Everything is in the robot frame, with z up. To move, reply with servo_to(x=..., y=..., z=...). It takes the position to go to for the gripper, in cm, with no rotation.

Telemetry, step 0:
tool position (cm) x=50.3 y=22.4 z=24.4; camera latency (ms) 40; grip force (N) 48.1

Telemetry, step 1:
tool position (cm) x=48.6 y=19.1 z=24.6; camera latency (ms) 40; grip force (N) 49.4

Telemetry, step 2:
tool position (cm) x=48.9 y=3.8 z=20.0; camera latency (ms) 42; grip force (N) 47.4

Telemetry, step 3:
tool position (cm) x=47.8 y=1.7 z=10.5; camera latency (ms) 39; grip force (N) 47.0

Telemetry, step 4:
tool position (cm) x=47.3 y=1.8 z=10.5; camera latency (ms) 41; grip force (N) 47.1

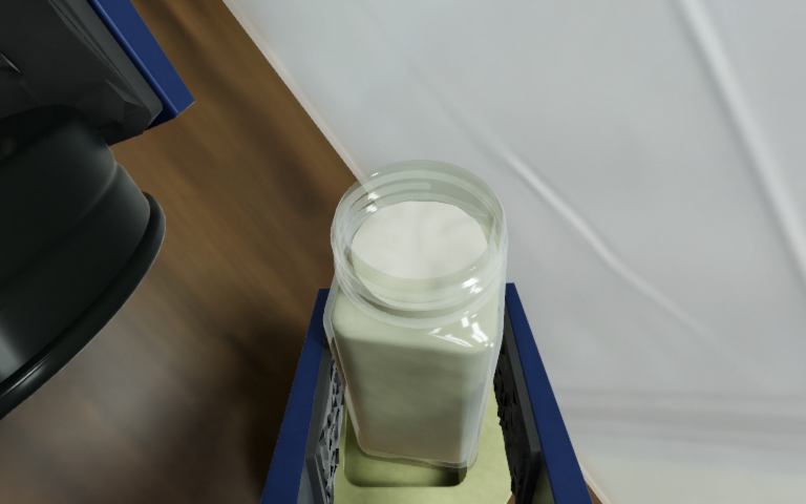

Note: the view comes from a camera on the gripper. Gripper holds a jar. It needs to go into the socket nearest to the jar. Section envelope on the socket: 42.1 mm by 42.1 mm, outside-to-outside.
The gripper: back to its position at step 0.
servo_to(x=50.3, y=22.4, z=24.4)
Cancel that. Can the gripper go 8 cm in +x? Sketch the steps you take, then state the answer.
Now at x=47.3 y=1.8 z=10.5
Move by x=8.0 y=0.0 z=0.0
x: 47.3 + 8.0 = 55.3
y: 1.8 + 0.0 = 1.8
z: 10.5 + 0.0 = 10.5
So: servo_to(x=55.3, y=1.8, z=10.5)
